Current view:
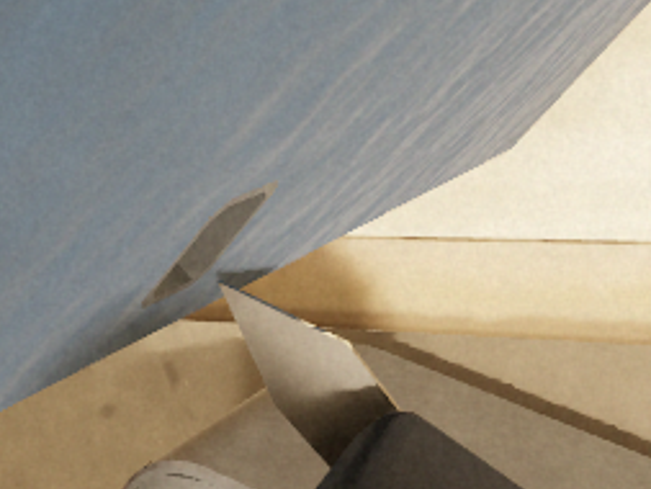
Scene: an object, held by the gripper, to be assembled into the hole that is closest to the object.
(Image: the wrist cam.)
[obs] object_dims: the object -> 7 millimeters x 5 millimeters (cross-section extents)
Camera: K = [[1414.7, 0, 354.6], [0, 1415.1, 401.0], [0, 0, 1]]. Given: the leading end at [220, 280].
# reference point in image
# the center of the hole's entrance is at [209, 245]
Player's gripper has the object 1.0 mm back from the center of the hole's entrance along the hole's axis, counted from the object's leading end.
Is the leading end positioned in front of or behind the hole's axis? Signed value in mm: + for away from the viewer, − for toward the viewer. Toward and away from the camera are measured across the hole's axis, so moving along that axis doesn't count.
4.7
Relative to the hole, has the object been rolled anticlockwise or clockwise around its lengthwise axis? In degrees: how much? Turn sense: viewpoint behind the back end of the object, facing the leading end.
19 degrees clockwise
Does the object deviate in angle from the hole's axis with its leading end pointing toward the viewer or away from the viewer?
toward
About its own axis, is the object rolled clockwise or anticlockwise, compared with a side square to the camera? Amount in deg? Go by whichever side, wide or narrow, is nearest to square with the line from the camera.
16 degrees anticlockwise
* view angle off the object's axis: 88 degrees
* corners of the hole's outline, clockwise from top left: [219, 210], [274, 187], [201, 275], [144, 302]
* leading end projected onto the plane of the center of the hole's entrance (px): [209, 268]
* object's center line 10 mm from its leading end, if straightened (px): [330, 401]
